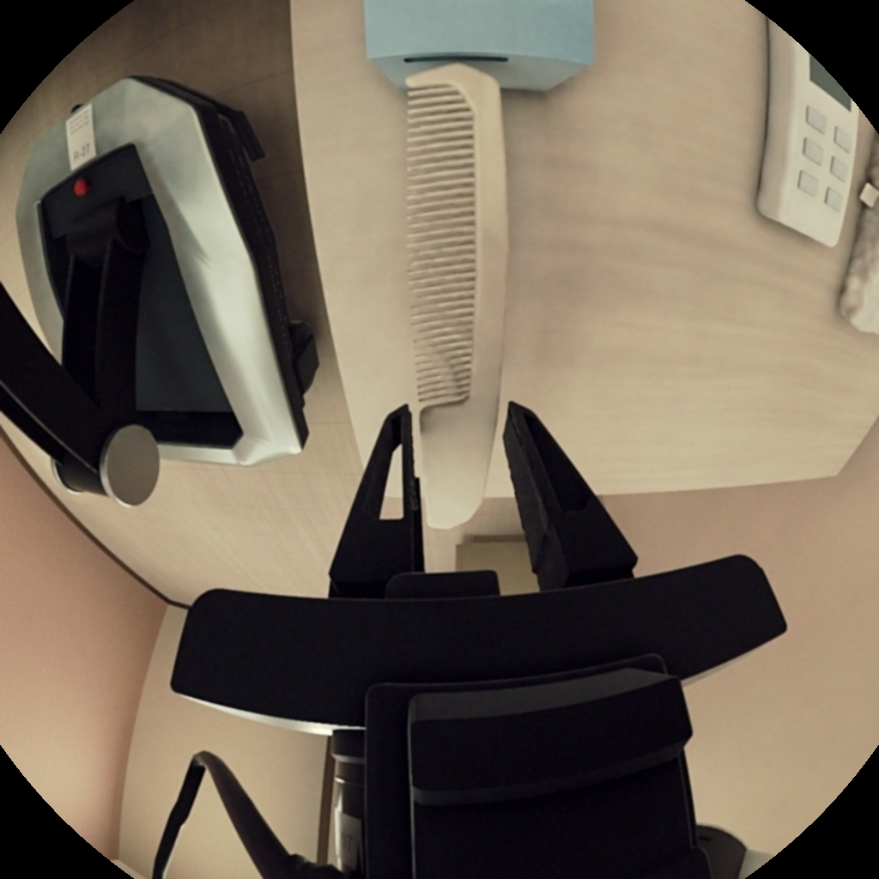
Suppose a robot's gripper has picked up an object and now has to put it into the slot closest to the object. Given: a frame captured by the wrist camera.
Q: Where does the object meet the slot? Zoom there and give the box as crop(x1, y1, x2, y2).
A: crop(310, 0, 660, 350)
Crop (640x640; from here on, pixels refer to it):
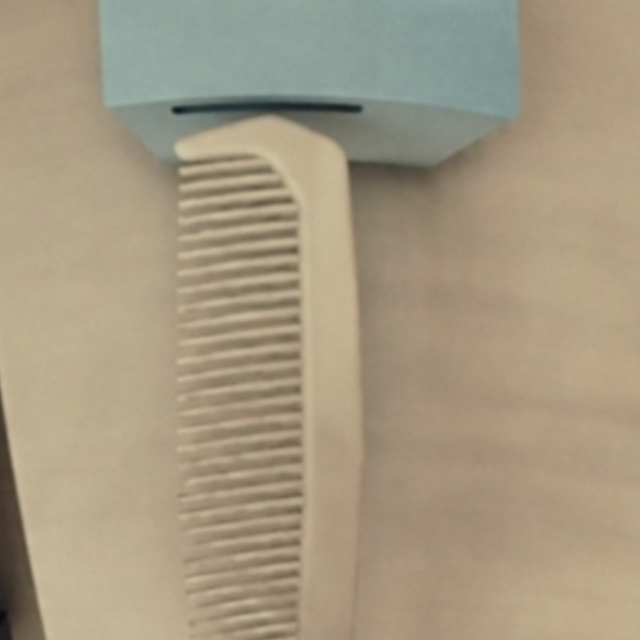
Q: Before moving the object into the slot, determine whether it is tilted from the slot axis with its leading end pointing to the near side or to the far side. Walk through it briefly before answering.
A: If it were straight, the object would be seen about 76° from end-on
It's seen about 71° from end-on
Its rear end leans 76 - 71 = 5° to the near side, so its leading end points to the far side
So: Far side
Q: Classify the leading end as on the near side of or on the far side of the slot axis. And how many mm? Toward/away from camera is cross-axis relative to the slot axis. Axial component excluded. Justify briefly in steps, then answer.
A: Leading end at (267, 116), slot at (267, 106)
Gap along the axis ≈ 2.4 mm
Pushed straight in, it lands at (266, 101)
Its miss has a component of 4.6 px to the near side
Scale that way ≈ 1.66 px/mm
Offset = 4.6 / 1.66 = 2.8 mm
So: Near side, 2.8 mm
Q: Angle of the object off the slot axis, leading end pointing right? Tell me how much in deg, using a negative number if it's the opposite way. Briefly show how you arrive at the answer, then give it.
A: Leading end at (267, 116)
50 mm back along its center line: (265, 445)
If it were straight, that would be at (274, 440)
The difference has a component of 8.3 px left
At about 6.88 px/mm, that's 8.3 / 6.88 = 1.2 mm
Its rear end leans asin(1.2 / 50) = 1° that way, so its leading end points right
So: +1
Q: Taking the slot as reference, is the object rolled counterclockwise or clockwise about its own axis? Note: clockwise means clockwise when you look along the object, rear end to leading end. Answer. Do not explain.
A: Clockwise
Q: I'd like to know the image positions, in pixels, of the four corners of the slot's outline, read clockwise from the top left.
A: (168, 106), (365, 105), (361, 113), (173, 115)
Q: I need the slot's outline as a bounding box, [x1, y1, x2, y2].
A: [168, 105, 365, 115]
